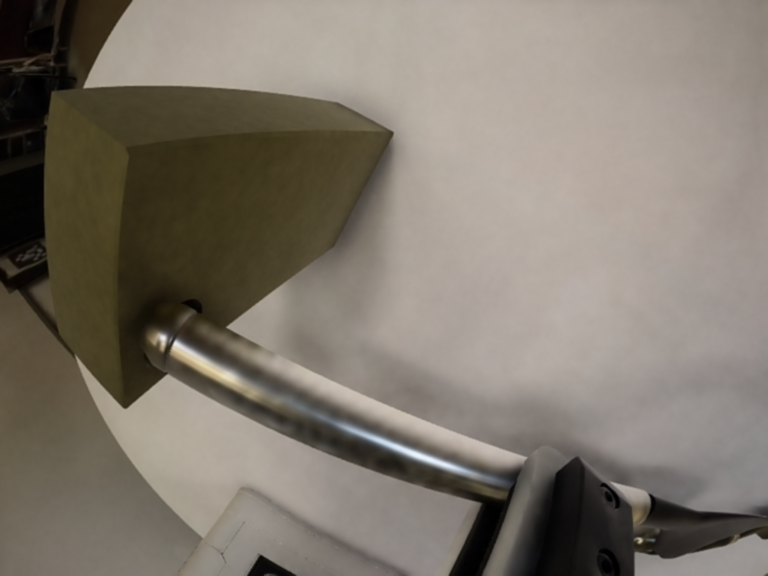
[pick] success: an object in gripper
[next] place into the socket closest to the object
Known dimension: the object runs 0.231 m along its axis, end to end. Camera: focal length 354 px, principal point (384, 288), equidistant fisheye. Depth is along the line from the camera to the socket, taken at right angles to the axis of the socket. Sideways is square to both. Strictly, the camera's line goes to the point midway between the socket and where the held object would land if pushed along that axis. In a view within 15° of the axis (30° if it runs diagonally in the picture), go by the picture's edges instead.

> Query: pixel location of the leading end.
(150, 321)
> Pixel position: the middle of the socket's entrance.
(174, 334)
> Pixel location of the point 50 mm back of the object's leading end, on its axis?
(427, 469)
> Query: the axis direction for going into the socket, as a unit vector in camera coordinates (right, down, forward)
[-0.84, -0.55, 0.03]
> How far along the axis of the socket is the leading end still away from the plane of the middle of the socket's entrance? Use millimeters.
0.3 mm
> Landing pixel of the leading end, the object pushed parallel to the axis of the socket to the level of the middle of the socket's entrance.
(148, 320)
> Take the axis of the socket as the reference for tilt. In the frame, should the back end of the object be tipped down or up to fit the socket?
down
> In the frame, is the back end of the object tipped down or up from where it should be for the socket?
up
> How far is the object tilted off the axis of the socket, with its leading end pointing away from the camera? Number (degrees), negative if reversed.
-6
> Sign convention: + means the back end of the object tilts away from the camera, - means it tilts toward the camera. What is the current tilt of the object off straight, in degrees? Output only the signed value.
+6
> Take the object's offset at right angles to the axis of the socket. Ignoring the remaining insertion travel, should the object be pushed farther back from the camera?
Yes.
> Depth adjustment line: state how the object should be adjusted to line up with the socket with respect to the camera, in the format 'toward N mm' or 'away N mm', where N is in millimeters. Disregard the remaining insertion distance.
away 10.8 mm
